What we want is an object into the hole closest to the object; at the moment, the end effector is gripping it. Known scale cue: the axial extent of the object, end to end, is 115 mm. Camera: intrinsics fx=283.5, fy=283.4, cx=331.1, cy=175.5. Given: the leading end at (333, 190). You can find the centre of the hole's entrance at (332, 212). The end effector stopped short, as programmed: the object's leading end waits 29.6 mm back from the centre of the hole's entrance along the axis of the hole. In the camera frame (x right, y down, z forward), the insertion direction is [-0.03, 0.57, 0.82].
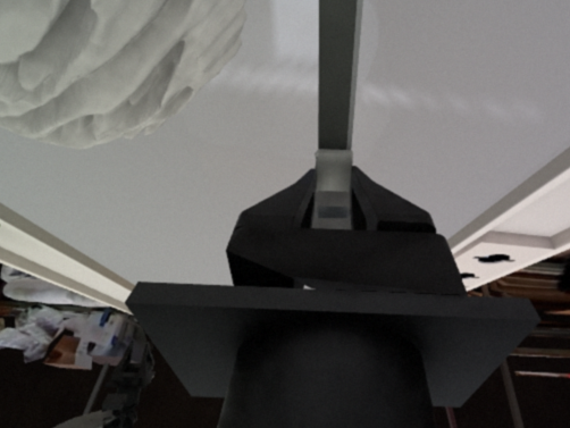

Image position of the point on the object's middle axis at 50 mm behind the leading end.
(336, 113)
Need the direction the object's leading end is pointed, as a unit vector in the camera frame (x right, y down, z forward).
[-0.03, 0.82, 0.57]
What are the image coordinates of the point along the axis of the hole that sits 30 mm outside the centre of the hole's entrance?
(334, 189)
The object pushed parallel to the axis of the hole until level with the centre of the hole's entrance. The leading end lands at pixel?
(331, 212)
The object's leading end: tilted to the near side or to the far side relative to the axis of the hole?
near side
